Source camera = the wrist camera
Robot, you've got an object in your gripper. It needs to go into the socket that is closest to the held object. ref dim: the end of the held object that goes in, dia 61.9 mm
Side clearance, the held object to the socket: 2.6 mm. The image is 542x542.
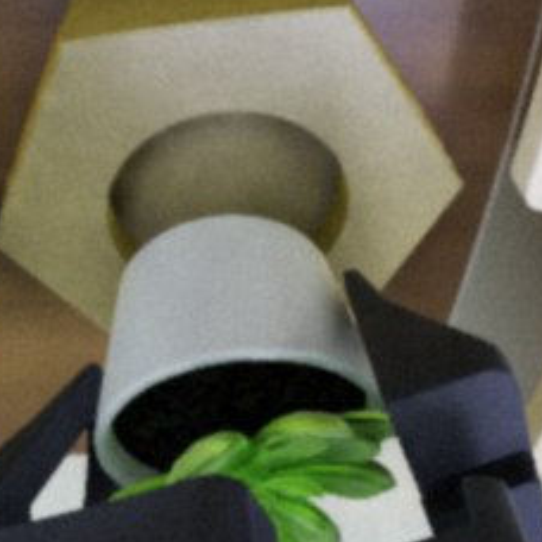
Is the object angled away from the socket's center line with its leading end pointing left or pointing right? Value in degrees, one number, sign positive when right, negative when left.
0
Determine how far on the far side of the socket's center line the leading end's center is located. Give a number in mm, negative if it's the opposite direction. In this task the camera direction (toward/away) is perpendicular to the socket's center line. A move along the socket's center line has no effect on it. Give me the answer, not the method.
+19.1
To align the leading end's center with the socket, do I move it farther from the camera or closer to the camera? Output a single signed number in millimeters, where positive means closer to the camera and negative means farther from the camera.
+19.1
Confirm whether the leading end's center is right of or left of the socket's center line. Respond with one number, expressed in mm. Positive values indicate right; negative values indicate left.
-3.7
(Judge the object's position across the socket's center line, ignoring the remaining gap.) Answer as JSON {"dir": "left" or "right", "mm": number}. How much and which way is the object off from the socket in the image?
{"dir": "left", "mm": 3.7}
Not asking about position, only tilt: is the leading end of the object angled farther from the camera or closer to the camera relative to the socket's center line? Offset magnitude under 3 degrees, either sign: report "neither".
neither
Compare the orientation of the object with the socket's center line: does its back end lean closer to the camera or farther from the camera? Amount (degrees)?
0 degrees
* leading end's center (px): (225, 292)
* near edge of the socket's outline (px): (217, 111)
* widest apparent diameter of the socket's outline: 244 px
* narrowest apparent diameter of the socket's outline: 186 px
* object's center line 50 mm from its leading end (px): (242, 442)
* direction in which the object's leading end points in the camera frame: [-0.09, -0.69, 0.72]
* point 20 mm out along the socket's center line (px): (235, 265)
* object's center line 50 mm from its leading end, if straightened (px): (242, 443)
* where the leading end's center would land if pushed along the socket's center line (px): (222, 265)
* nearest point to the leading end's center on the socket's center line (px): (232, 240)
